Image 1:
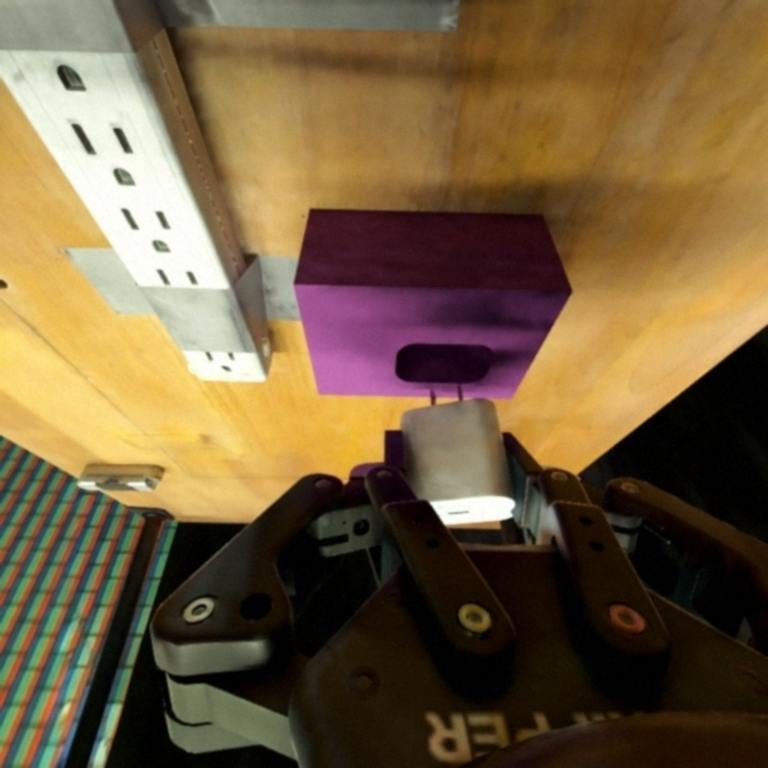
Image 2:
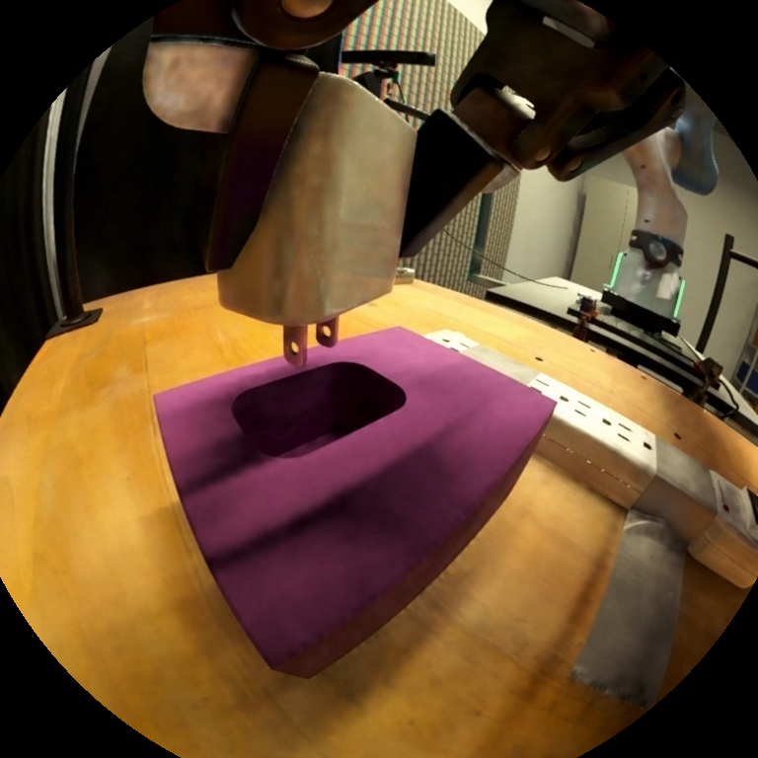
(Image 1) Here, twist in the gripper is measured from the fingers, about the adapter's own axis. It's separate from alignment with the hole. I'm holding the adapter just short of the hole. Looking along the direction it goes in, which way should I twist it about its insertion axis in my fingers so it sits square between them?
Clockwise
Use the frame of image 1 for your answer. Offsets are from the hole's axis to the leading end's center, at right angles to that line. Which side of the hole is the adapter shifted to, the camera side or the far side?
The far side, 3.2 mm.
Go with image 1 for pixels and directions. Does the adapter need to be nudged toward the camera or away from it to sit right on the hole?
Toward it
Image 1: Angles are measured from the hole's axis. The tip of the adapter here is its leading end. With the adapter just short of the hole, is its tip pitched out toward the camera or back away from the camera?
Back away from the camera
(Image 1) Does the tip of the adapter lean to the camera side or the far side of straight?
It leans to the far side, by 2.2°.
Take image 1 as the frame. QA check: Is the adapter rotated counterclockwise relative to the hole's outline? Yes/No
Yes
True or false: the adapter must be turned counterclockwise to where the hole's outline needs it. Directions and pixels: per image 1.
False
